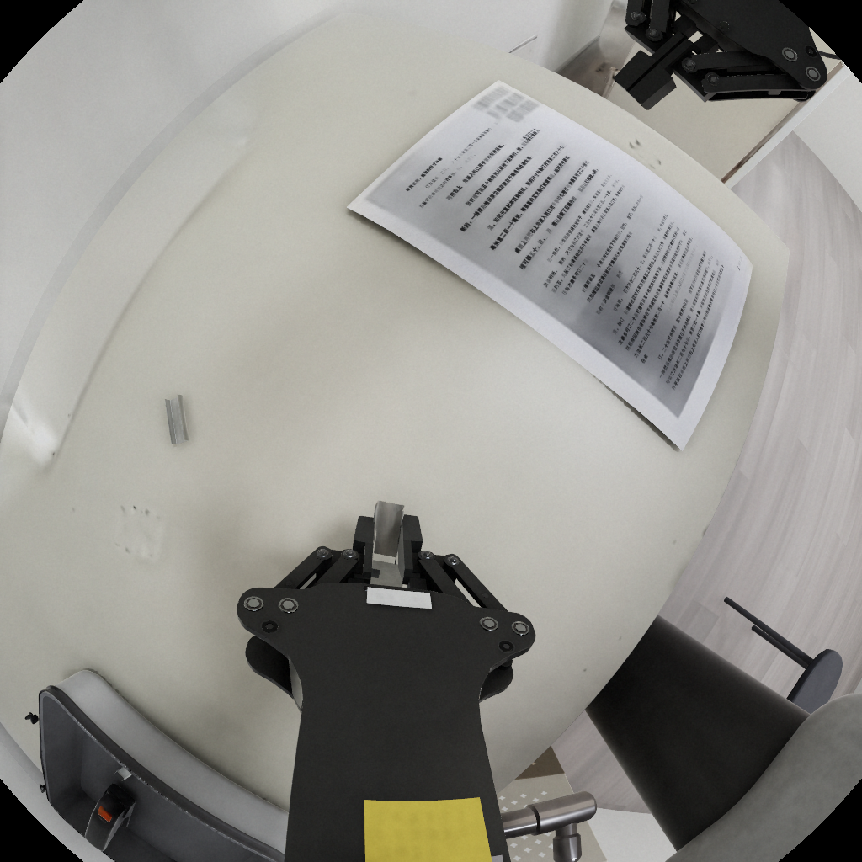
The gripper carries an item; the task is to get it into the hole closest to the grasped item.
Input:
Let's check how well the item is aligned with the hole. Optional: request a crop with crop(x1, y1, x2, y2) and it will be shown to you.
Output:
crop(310, 500, 440, 630)
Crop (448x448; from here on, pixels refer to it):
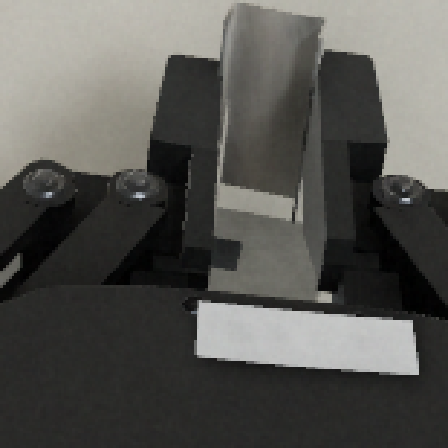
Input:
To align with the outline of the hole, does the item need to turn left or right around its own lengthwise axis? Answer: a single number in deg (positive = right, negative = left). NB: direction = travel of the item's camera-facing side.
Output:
+2
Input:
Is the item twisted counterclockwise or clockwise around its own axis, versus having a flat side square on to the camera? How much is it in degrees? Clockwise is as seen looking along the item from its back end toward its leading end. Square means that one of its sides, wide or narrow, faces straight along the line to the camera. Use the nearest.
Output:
Clockwise, 6°
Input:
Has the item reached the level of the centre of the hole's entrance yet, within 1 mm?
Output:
No
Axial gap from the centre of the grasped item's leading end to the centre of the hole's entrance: 10 mm
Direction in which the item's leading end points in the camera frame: [-0.16, 0.96, 0.23]
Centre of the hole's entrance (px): (192, 247)
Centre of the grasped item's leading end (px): (252, 201)
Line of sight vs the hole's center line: 55°
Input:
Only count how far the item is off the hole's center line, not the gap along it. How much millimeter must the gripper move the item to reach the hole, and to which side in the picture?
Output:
7 mm to the left
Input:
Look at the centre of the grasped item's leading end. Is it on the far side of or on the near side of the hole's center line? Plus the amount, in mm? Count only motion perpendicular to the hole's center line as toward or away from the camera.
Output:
Near side, 1 mm
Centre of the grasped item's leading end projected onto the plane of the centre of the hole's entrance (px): (244, 259)
